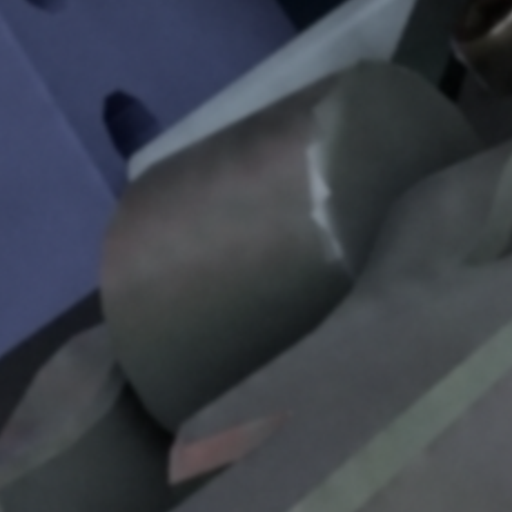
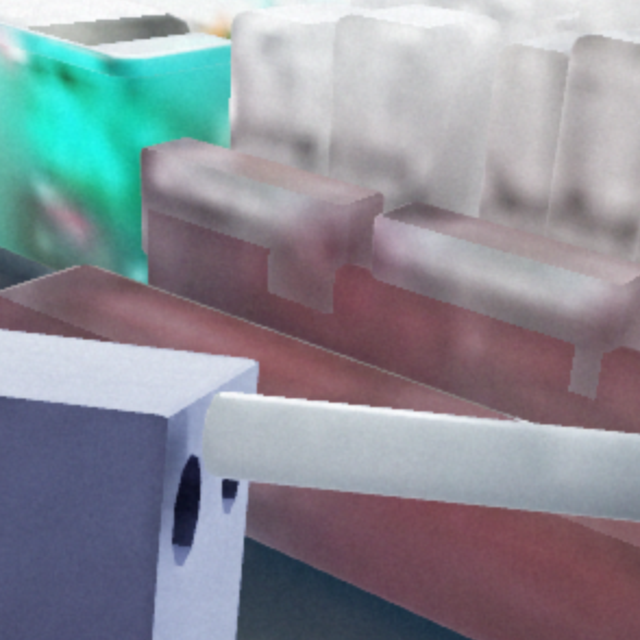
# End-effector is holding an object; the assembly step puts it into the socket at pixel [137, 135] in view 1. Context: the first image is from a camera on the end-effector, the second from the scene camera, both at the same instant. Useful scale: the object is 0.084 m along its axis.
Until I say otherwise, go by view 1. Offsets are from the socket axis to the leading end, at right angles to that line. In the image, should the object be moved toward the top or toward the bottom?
Top
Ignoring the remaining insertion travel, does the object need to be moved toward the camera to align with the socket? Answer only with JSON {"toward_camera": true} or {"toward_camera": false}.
{"toward_camera": false}
